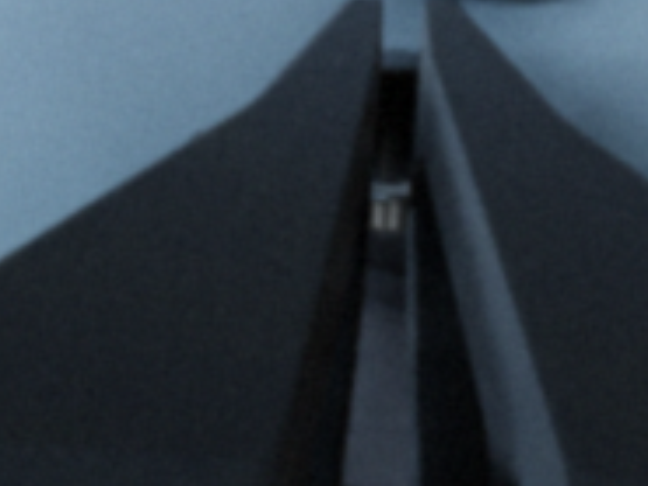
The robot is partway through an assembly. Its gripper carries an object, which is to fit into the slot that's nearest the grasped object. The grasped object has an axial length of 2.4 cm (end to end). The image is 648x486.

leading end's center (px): (382, 274)
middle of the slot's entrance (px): (446, 260)
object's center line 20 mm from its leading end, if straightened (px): (392, 101)
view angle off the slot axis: 51.7 deg
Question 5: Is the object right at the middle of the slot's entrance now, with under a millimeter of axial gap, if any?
yes
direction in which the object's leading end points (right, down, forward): [-0.04, 0.82, 0.57]
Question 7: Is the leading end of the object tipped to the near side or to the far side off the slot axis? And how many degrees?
near side, 2.5 deg
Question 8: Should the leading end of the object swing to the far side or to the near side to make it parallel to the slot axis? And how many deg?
far side, 2.5 deg
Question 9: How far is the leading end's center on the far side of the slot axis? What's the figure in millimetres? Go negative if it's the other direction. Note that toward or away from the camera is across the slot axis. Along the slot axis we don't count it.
-3.9
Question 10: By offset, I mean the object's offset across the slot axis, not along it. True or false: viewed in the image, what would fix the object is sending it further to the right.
True
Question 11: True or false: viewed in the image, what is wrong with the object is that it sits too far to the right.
False
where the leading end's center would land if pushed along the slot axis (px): (382, 280)
